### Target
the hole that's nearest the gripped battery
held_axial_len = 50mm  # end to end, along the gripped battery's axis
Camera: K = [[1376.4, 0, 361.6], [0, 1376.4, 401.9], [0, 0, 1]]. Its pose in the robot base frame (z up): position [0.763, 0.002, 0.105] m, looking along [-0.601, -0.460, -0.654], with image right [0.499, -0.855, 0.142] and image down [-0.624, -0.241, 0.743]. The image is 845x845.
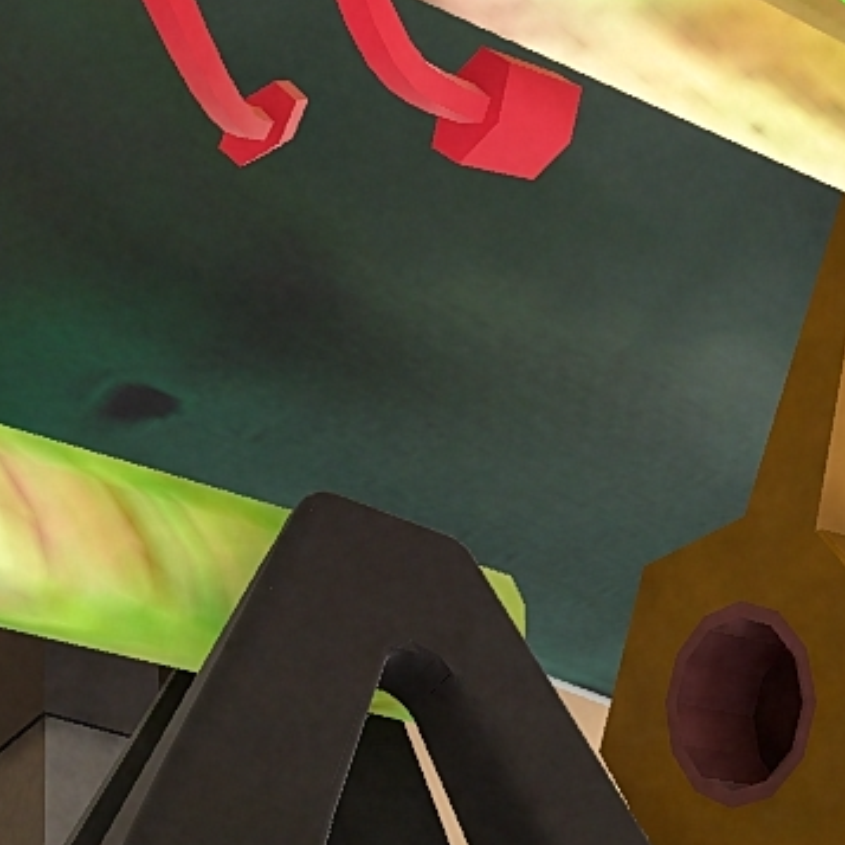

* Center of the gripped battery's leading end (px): (486, 652)
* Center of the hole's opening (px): (736, 702)
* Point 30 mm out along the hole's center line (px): (463, 649)
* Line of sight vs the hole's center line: 45°
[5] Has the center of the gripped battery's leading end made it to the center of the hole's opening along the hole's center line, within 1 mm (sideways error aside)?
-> No
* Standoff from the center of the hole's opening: 25 mm
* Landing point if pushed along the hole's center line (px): (710, 696)
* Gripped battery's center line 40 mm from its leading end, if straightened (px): (25, 563)
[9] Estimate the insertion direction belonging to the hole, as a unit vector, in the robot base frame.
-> [0.00, -1.00, 0.00]
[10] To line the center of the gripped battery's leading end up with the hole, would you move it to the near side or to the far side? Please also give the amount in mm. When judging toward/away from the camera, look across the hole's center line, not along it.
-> Near side, 3 mm
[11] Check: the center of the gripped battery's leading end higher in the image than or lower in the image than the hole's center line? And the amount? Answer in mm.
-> 0 mm
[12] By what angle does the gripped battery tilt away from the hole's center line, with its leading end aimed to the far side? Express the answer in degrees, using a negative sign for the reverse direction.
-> -2
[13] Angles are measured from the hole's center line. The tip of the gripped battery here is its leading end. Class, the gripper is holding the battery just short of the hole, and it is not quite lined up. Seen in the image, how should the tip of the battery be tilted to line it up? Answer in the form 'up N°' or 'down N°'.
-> up 3°
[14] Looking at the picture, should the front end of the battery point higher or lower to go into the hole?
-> higher
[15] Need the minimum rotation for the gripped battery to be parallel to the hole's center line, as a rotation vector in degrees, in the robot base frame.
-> [4, 0, 0]
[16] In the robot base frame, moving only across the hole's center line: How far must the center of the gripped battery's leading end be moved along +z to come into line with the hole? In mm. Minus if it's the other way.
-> +2
